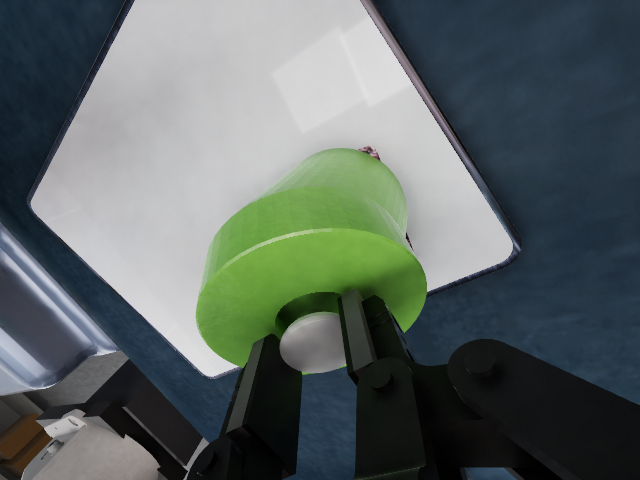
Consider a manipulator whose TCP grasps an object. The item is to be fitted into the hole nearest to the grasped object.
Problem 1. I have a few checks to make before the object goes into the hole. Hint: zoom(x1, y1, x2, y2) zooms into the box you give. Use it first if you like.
zoom(260, 240, 410, 390)
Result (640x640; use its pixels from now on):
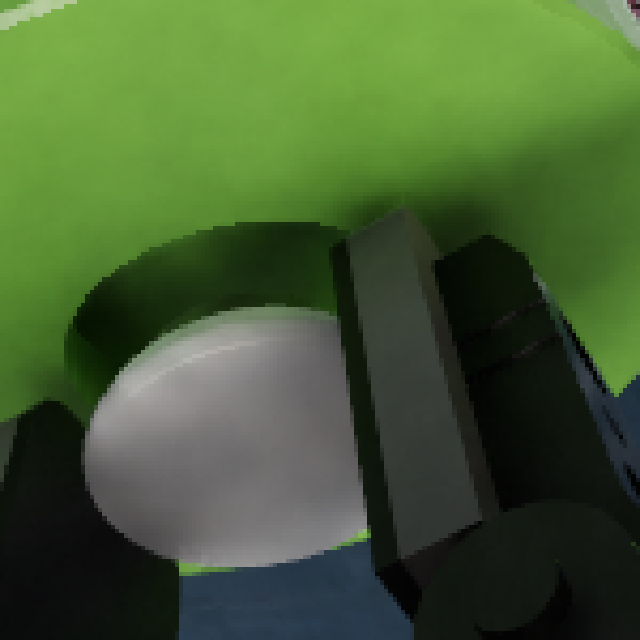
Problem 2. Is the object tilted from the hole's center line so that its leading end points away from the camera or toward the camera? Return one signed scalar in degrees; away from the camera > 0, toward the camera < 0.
+9
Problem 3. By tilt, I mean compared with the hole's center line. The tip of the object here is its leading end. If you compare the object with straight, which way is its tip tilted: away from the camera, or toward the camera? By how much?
Away from the camera, 9 degrees
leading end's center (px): x=247, y=374
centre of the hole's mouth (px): x=243, y=339
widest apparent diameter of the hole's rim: 358 px
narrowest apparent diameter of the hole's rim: 210 px
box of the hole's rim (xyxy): [64, 220, 417, 439]
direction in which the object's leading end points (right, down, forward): [-0.13, -0.51, 0.85]
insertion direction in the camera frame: [-0.16, -0.64, 0.75]
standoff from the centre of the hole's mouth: 3.7 mm
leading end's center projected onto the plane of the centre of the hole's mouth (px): x=241, y=339
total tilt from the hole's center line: 9 degrees
